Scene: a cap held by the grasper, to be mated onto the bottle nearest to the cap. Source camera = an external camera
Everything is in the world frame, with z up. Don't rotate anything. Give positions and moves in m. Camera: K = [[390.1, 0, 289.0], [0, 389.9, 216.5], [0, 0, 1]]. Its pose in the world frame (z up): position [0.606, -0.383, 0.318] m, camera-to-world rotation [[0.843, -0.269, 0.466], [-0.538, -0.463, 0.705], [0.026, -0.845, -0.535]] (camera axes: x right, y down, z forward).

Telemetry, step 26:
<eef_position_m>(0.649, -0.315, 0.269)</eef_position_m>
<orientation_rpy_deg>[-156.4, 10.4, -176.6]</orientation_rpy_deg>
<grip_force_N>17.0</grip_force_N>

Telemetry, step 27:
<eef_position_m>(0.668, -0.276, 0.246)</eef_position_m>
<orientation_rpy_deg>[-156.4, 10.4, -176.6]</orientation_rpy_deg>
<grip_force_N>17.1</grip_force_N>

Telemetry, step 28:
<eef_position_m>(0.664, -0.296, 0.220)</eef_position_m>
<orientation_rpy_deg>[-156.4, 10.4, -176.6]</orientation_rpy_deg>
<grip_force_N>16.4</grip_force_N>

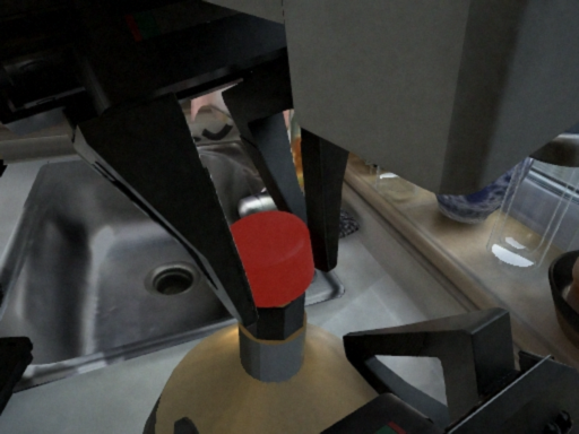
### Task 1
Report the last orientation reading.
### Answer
[-156.4, 10.4, -176.6]
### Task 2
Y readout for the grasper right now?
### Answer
-0.296
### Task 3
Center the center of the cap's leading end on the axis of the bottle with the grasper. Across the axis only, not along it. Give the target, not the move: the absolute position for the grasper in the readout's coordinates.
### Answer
(0.664, -0.296, 0.220)
